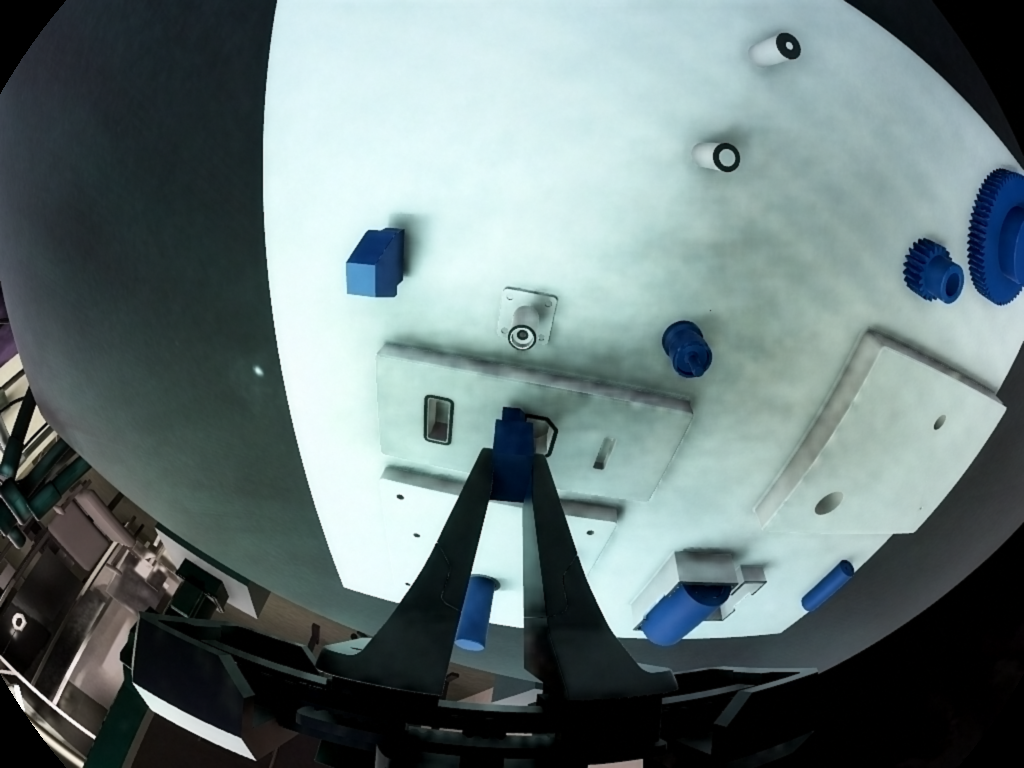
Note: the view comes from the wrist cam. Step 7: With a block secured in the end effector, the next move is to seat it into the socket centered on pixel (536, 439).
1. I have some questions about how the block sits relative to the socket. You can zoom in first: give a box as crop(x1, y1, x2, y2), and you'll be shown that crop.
crop(440, 370, 580, 510)
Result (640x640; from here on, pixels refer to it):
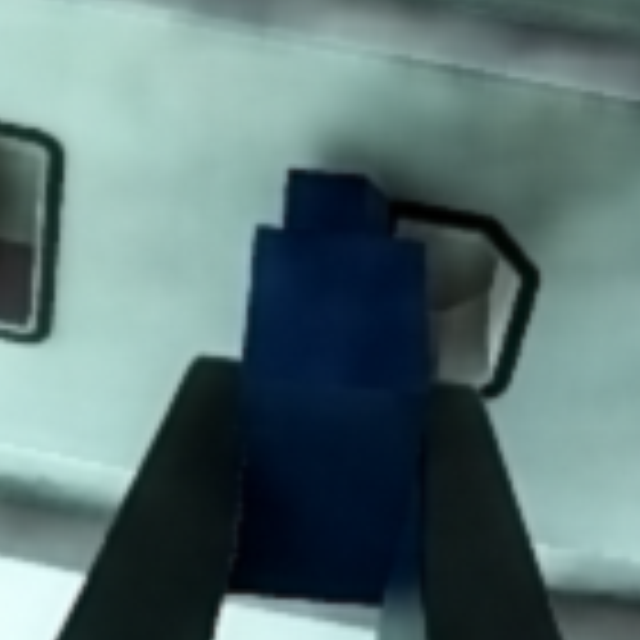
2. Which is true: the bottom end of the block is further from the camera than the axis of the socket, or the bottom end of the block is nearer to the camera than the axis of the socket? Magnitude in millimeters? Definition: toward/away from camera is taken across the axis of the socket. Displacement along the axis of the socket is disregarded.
nearer, 7.0 mm
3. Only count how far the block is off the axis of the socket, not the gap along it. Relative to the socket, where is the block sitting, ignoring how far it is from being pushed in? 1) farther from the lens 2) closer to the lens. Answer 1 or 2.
2
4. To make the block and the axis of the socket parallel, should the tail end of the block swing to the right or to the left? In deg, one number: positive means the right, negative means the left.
-4.9
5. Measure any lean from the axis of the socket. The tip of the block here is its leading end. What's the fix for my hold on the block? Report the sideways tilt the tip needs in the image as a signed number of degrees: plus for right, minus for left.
4.9°
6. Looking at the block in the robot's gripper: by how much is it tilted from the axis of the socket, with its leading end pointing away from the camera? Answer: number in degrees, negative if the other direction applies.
+1.3
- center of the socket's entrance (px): x=438, y=319
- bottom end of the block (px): x=329, y=258
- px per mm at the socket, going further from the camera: 9.2
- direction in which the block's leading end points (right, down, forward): [0.02, -0.54, 0.84]
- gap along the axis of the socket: 2.6 mm
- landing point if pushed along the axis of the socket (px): x=332, y=238
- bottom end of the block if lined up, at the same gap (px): x=436, y=340
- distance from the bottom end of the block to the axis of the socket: 11.7 mm
